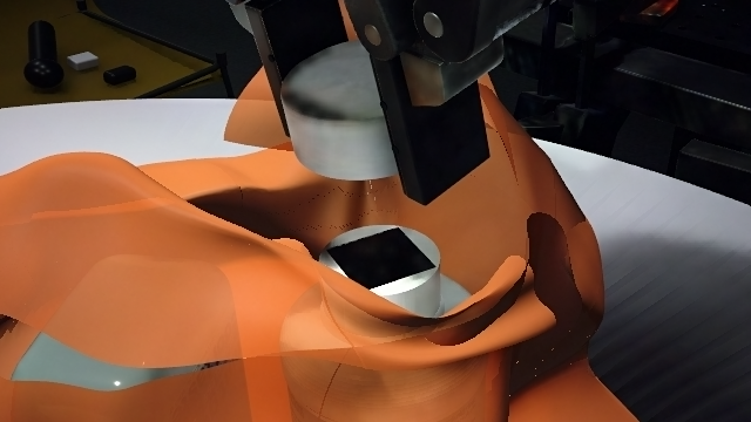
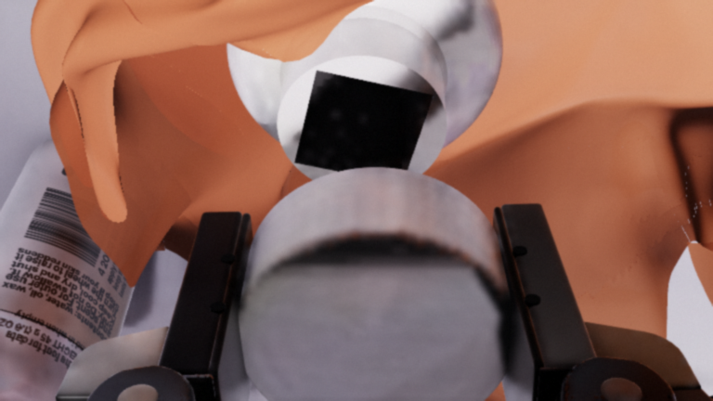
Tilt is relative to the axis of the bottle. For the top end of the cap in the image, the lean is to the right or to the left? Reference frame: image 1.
left
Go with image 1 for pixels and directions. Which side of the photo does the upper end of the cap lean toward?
The left.
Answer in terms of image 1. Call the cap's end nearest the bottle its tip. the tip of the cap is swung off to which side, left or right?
right
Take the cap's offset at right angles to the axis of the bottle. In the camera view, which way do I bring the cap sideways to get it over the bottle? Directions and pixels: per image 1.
To the left
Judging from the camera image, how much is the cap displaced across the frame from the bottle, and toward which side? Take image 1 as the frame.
1 mm toward the right
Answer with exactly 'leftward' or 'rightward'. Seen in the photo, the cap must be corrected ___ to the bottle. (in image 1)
leftward
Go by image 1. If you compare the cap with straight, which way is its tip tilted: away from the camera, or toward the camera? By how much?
Away from the camera, 3.9 degrees
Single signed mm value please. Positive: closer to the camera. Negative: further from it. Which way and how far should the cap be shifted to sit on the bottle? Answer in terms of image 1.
4
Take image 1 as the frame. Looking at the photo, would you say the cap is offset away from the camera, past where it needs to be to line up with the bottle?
Yes
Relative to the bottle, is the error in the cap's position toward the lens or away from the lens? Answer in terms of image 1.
Away from the lens
